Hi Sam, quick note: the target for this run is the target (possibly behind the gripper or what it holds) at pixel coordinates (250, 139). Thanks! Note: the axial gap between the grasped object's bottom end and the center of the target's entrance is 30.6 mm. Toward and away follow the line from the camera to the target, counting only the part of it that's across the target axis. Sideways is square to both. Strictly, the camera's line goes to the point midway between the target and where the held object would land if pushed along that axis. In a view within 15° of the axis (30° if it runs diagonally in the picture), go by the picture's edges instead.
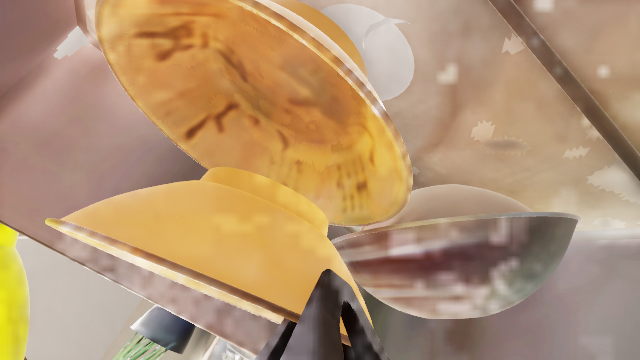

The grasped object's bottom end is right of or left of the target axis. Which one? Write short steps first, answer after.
Leading end at (267, 202), target at (250, 139)
Gap along the axis ≈ 30.6 mm
Pushed straight in, it lands at (291, 161)
Its miss has a component of 46.8 px right
Scale that way ≈ 1.63 px/mm
Offset = 46.8 / 1.63 = 28.7 mm
So: Right

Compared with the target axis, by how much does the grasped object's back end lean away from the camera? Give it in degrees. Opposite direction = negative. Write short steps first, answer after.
If it were straight, the grasped object would be seen about 72° from end-on
It's seen about 73° from end-on
Its back end leans 73 - 72 = 1° away from the camera, so its leading end points toward the camera
So: 1

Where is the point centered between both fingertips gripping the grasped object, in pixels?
(330, 282)

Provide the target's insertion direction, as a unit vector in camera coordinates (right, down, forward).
[0.43, -0.80, 0.42]

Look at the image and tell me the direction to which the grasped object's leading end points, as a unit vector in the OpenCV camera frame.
[0.35, -0.85, 0.39]

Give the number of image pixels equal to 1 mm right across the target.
1.6

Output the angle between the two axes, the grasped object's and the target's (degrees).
6°
